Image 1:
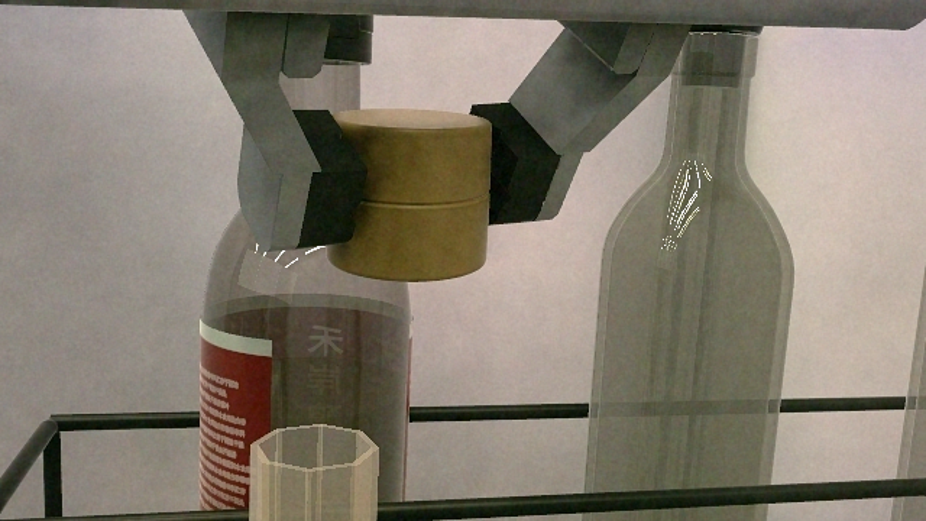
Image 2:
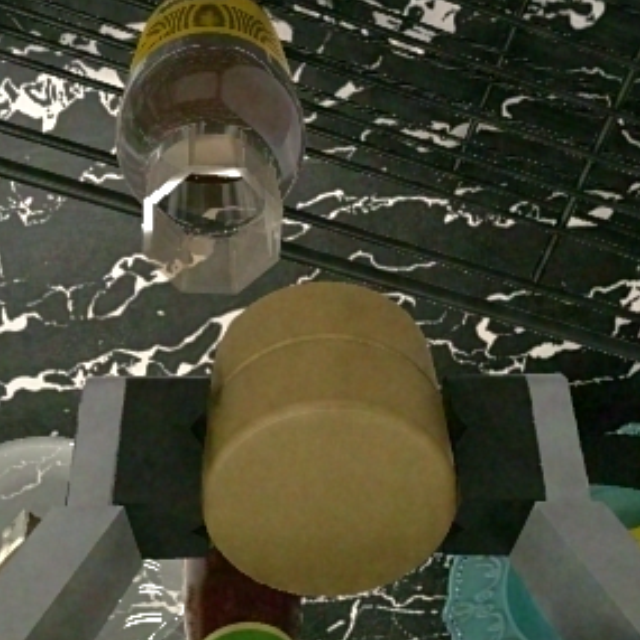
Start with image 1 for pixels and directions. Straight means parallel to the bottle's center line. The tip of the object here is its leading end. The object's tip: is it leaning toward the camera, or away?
away

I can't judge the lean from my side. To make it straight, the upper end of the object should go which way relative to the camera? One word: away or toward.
away

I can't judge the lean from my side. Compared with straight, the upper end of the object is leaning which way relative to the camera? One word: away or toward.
toward

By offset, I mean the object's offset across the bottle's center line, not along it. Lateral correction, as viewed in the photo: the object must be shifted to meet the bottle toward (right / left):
Left
